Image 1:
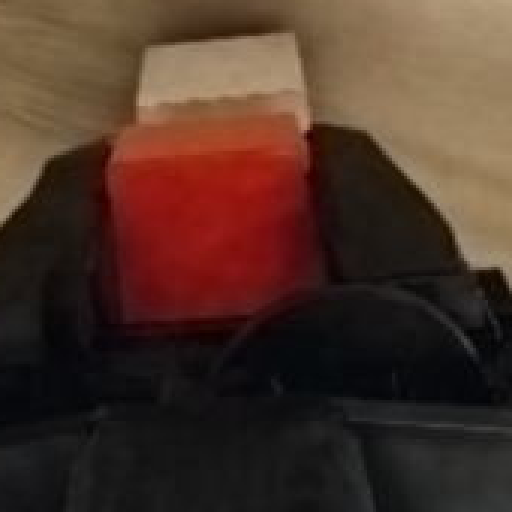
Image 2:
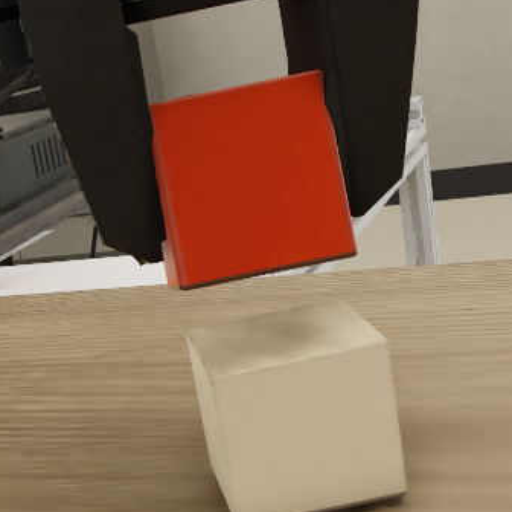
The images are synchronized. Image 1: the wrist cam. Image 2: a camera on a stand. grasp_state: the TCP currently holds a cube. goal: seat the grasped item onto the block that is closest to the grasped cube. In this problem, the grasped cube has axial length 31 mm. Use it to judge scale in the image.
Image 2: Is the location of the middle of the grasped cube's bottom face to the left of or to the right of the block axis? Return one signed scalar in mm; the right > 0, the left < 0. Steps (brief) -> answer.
Leading end at (257, 274), block at (279, 333)
Gap along the axis ≈ 11.3 mm
Pushed straight on, it lands at (267, 335)
Its miss has a component of 12.7 px to the left
Scale that way ≈ 5.72 px/mm
Offset = 12.7 / 5.72 = 2.2 mm
So: -2.2

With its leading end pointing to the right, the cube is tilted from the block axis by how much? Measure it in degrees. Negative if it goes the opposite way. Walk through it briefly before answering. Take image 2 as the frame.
Leading end at (257, 274)
30 mm back along its center line: (224, 104)
If it were straight, that would be at (230, 102)
The difference has a component of 6.5 px to the left
At about 5.96 px/mm, that's 6.5 / 5.96 = 1.1 mm
Its back end leans asin(1.1 / 30) = 2° that way, so its leading end points to the right
So: +2

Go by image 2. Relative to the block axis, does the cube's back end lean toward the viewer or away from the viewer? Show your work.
If it were straight, the cube would be seen about 75° from end-on
It's seen about 89° from end-on
Its back end leans 89 - 75 = 14° away from the viewer, so its leading end points toward the viewer
So: Away
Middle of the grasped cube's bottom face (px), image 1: (219, 206)
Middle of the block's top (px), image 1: (230, 174)
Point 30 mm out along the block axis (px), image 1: (236, 267)
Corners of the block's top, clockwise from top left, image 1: (133, 105), (306, 88), (328, 244), (156, 258)
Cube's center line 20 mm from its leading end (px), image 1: (218, 239)
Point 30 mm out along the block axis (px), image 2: (253, 166)
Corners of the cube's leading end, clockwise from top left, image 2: (168, 291), (323, 260), (361, 255), (180, 292)
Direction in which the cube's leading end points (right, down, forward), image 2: [0.20, 0.98, 0.04]
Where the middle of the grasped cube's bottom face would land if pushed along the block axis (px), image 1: (218, 174)
